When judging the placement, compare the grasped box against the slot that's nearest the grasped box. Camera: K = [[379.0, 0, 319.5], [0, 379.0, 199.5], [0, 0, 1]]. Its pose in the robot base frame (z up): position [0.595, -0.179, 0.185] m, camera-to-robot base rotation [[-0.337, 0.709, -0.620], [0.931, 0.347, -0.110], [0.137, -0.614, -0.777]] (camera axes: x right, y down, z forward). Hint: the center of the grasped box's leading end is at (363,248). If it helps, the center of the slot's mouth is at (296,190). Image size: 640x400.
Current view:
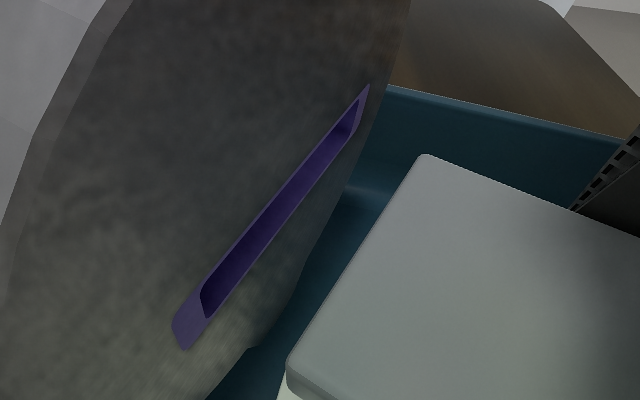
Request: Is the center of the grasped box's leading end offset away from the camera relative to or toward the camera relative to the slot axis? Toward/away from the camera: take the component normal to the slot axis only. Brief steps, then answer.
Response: Leading end at (363,248), slot at (296,190)
Gap along the axis ≈ 24.0 mm
Pushed straight in, it lands at (289,208)
Its miss has a component of 2.2 px away from the camera
Scale that way ≈ 0.92 px/mm
Offset = 2.2 / 0.92 = 2.4 mm
=> away

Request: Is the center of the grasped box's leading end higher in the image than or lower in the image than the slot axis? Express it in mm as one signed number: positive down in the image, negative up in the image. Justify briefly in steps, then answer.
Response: Leading end at (363,248), slot at (296,190)
Gap along the axis ≈ 24.0 mm
Pushed straight in, it lands at (289,208)
Its miss has a component of 19.2 px down in the image
Scale that way ≈ 3.49 px/mm
Offset = 19.2 / 3.49 = 5.5 mm
=> +5.5

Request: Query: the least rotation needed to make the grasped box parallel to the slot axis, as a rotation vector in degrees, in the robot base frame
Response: [-6, 1, 3]

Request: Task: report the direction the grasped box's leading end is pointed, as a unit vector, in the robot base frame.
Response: [-0.20, -0.97, -0.11]

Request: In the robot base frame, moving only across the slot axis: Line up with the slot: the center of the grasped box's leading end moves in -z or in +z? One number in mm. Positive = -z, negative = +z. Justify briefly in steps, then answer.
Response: Move down in the image ≈ -5.5 mm, along [0.80, -0.12, -0.58]
Move away from the camera ≈ -2.5 mm, along [-0.58, 0.09, -0.81]
z: -5.5 × -0.58 + -2.5 × -0.81 = 5.2 mm
=> -5.2

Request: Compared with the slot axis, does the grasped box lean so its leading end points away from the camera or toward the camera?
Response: away

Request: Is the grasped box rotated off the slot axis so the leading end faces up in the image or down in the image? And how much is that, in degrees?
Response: down, 1°

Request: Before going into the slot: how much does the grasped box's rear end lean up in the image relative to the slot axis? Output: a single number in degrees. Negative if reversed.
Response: +1

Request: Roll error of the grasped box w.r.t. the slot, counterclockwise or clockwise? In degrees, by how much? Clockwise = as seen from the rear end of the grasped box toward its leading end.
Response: clockwise, 1°

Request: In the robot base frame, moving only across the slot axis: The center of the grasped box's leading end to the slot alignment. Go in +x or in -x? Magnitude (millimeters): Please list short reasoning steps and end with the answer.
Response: Move down in the image ≈ -5.5 mm, along [0.80, -0.12, -0.58]
Move away from the camera ≈ -2.5 mm, along [-0.58, 0.09, -0.81]
x: -5.5 × 0.8 + -2.5 × -0.58 = -3.0 mm
=> -x, 3.0 mm
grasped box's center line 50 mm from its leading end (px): (552,344)
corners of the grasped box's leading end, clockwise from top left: (421,149), (410,183), (282,386), (280,362)
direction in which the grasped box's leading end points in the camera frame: [-0.86, -0.41, 0.31]
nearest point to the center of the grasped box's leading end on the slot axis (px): (372,230)
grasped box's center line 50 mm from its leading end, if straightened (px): (541,342)
